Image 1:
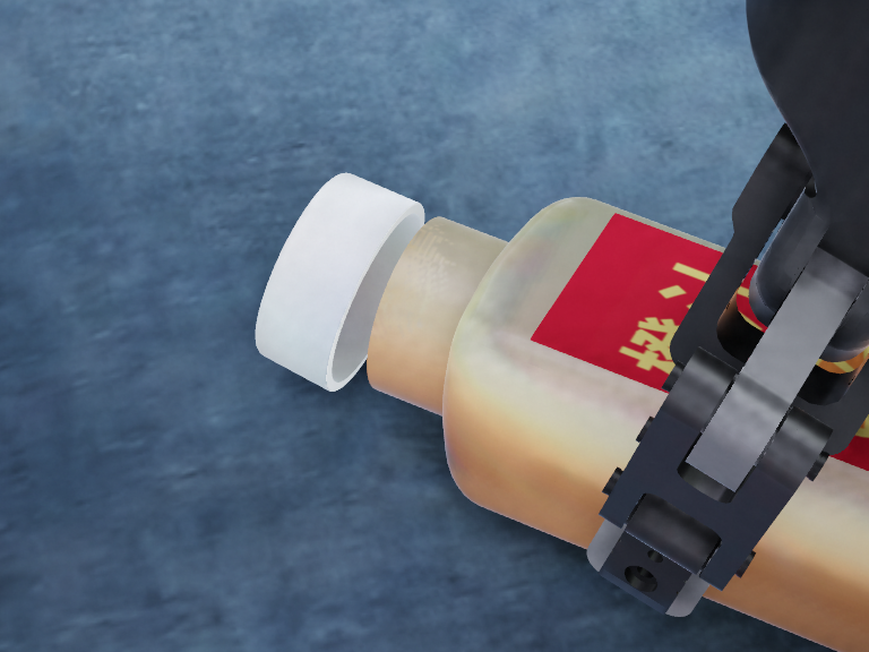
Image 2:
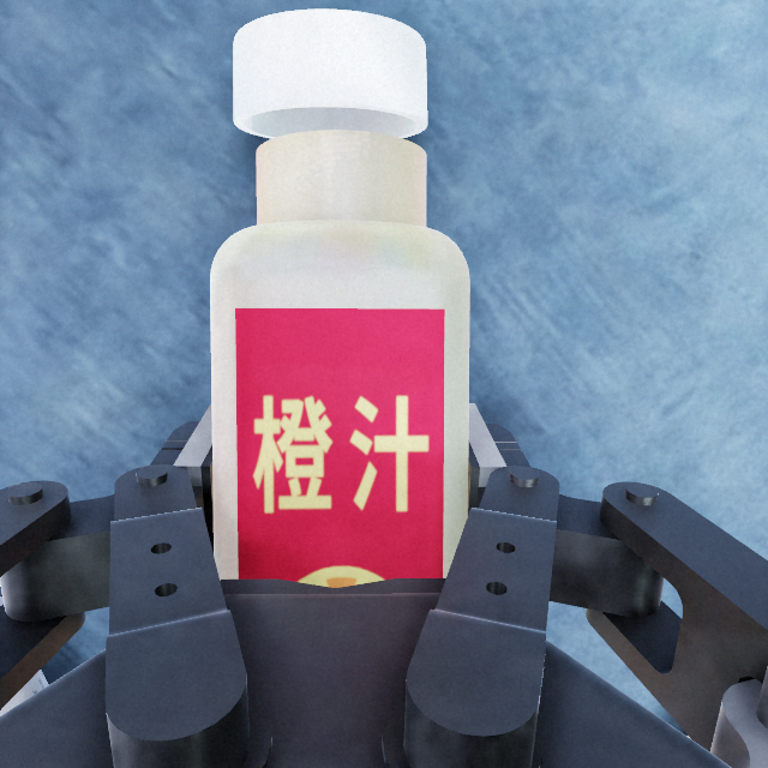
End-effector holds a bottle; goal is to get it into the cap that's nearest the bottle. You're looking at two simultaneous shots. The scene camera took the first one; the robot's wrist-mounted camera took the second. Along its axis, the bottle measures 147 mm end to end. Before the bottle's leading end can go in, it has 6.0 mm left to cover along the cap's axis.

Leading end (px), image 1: (409, 303)
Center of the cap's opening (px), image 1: (376, 298)
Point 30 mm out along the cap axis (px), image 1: (517, 365)
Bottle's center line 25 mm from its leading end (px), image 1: (528, 349)
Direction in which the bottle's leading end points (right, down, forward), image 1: [-0.89, -0.35, 0.29]
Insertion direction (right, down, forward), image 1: [-0.88, -0.42, 0.19]
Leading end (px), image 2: (342, 157)
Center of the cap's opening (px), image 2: (331, 126)
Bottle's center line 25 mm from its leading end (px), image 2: (342, 278)
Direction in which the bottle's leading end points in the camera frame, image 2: [0.00, -1.00, -0.06]
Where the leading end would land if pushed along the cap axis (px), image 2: (341, 126)
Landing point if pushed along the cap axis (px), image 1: (381, 290)
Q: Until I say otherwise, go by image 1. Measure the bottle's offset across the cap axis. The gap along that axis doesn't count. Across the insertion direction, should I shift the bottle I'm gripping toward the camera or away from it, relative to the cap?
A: I should shift it toward the camera.
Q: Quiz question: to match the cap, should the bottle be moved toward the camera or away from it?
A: Toward it
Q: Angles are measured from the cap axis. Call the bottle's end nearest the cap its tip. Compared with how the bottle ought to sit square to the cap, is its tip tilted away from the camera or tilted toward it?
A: Away from the camera
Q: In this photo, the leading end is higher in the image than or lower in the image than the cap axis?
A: Higher
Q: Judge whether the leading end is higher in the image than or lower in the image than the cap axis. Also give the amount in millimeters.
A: 1.7 mm higher
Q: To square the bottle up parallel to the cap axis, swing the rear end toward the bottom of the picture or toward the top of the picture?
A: Down
